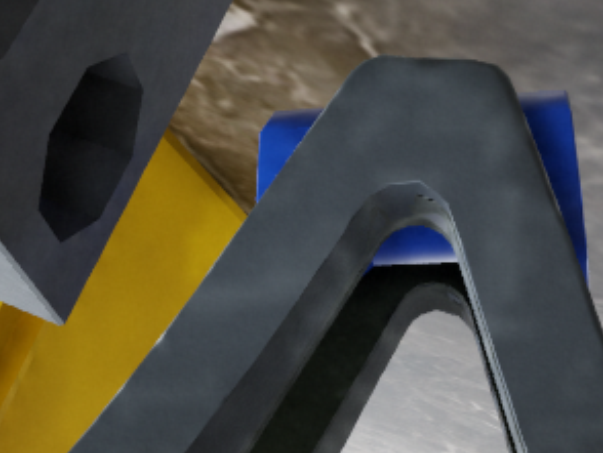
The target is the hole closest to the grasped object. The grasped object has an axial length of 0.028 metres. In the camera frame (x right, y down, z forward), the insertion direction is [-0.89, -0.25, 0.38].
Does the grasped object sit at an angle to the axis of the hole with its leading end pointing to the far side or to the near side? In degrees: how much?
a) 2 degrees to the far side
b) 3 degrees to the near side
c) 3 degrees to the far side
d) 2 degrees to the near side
b

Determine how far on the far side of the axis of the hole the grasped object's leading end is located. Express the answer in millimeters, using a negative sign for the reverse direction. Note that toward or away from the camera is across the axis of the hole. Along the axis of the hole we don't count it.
+5

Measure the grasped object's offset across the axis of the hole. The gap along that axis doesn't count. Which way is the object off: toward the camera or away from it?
Away from the camera, 5 mm.

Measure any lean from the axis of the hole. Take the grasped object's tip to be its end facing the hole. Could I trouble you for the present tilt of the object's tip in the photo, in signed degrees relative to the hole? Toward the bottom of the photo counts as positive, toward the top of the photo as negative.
+22°

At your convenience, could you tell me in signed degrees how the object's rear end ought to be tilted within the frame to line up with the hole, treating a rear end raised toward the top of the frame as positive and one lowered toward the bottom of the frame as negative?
-22°

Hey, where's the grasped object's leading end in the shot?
(276, 206)

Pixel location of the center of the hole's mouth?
(93, 146)

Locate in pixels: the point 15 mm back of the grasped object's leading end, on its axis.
(433, 197)

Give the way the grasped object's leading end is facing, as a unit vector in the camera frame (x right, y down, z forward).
[-0.96, 0.10, 0.25]

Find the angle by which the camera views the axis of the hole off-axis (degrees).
65 degrees

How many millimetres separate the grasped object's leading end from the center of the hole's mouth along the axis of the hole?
18 mm

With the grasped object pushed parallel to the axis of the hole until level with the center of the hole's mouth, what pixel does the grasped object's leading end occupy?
(115, 150)

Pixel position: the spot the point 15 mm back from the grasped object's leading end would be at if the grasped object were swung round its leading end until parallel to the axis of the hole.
(426, 258)
